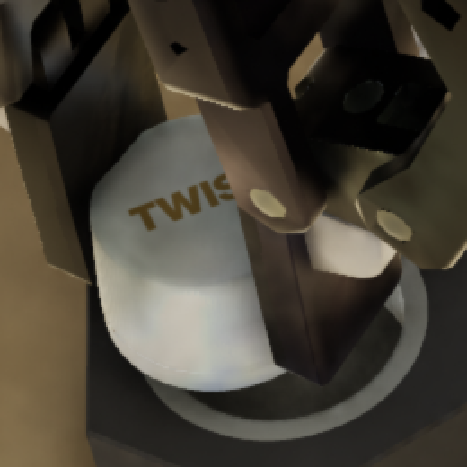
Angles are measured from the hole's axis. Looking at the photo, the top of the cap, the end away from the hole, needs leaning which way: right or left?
left
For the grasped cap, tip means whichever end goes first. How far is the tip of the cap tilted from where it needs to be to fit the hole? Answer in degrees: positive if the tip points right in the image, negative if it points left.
-2°
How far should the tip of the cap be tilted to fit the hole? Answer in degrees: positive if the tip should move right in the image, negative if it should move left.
+2°
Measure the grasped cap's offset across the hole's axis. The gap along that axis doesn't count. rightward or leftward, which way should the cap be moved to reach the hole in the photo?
rightward
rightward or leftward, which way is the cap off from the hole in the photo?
leftward
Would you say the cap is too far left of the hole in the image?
Yes
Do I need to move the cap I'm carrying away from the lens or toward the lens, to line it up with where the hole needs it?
I need to move it toward the lens.
